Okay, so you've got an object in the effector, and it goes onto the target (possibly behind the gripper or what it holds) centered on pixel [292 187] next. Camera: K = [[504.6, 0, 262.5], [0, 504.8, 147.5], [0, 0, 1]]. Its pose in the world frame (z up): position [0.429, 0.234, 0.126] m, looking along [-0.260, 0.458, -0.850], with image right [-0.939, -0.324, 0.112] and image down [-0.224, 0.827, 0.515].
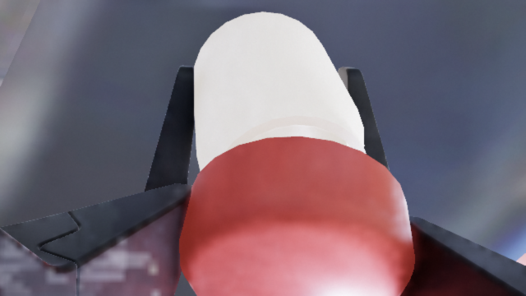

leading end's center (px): (295, 214)
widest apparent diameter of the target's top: 162 px
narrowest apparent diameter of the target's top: 129 px
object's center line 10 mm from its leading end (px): (293, 258)
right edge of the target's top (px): (371, 166)
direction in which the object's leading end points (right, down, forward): [0.08, -0.70, 0.71]
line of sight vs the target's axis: 36.9°
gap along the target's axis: 9.2 mm
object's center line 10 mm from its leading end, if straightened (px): (305, 250)
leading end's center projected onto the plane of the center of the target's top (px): (288, 187)

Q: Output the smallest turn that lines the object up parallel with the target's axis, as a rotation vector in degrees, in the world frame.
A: [16, -6, 0]

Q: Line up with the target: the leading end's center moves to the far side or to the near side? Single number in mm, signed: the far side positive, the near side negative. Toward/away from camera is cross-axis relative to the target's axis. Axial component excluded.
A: 0.3

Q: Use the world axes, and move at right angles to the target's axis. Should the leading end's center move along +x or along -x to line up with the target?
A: -x

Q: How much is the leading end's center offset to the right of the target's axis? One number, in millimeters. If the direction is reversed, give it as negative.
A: -0.7

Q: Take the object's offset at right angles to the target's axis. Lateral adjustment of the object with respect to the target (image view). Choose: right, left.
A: Right

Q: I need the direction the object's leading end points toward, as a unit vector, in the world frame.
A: [-0.11, -0.28, -0.95]

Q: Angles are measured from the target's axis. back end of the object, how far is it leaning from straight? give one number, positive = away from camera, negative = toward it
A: +10.4°

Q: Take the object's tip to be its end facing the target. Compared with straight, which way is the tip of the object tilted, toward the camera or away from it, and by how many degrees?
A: Toward the camera, 10.4°

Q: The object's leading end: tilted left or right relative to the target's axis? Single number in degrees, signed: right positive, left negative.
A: 13.9

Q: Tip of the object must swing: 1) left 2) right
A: 1
